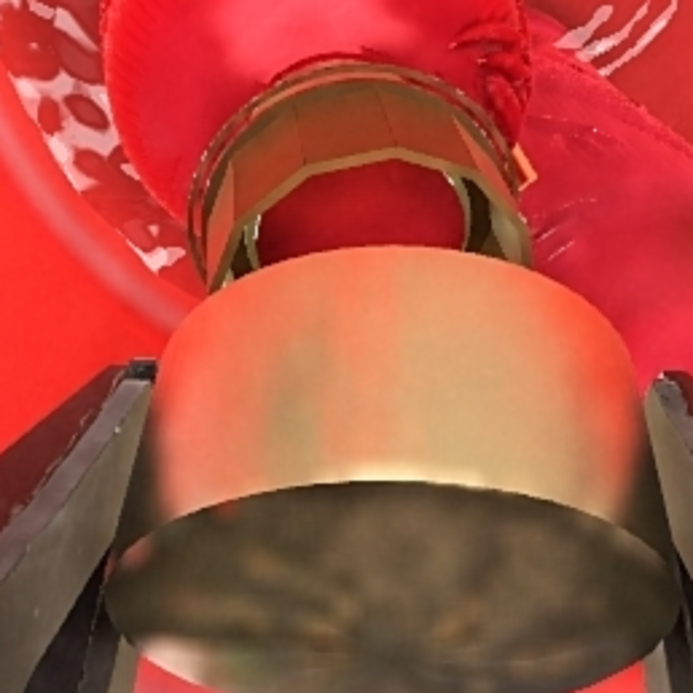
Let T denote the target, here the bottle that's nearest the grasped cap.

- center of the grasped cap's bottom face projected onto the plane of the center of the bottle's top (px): (365, 262)
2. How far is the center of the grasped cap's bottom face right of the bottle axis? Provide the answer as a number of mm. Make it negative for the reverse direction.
-1
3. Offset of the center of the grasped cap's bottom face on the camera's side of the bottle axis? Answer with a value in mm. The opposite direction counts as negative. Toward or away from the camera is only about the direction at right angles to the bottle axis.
6
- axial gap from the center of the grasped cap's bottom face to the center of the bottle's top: 25 mm
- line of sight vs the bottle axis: 35.7°
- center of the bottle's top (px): (378, 297)
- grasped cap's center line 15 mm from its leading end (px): (395, 543)
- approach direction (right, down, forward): [-0.18, -0.44, 0.88]
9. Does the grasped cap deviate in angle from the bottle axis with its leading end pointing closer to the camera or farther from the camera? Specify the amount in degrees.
14.8° closer
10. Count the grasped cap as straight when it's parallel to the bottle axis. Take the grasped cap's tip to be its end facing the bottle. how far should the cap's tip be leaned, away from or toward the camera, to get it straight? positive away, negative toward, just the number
+14.8°
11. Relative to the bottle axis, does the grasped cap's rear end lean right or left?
left
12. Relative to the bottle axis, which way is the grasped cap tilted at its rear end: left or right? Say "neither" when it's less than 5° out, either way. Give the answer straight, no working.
left
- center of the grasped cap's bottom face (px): (398, 398)
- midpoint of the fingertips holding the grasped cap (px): (399, 416)
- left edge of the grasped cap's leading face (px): (169, 414)
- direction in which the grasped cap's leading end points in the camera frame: [0.00, -0.68, 0.73]
